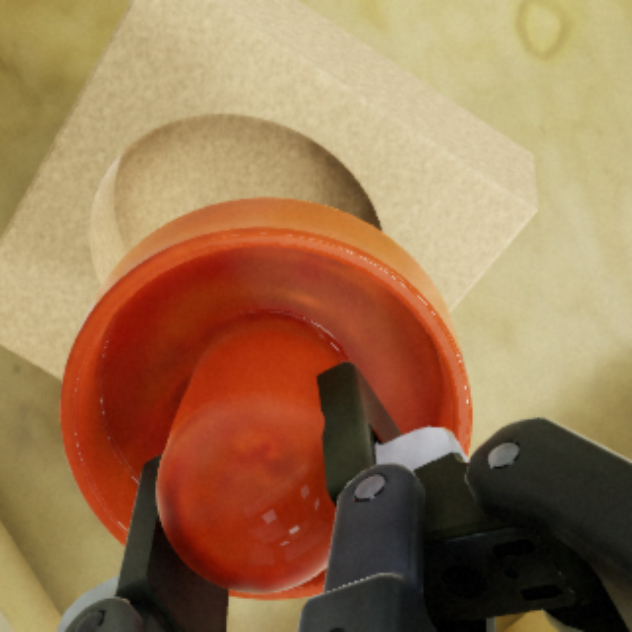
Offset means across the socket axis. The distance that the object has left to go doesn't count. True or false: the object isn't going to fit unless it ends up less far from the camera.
False
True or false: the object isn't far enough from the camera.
True
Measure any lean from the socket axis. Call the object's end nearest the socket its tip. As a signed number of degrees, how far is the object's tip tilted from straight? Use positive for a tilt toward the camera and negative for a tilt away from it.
-12°
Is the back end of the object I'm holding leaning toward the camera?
Yes.
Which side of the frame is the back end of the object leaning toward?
Right
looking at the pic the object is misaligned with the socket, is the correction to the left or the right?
to the left
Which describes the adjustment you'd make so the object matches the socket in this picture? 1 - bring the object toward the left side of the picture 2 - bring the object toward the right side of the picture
1
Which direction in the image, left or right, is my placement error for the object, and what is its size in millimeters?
Right, 16 mm
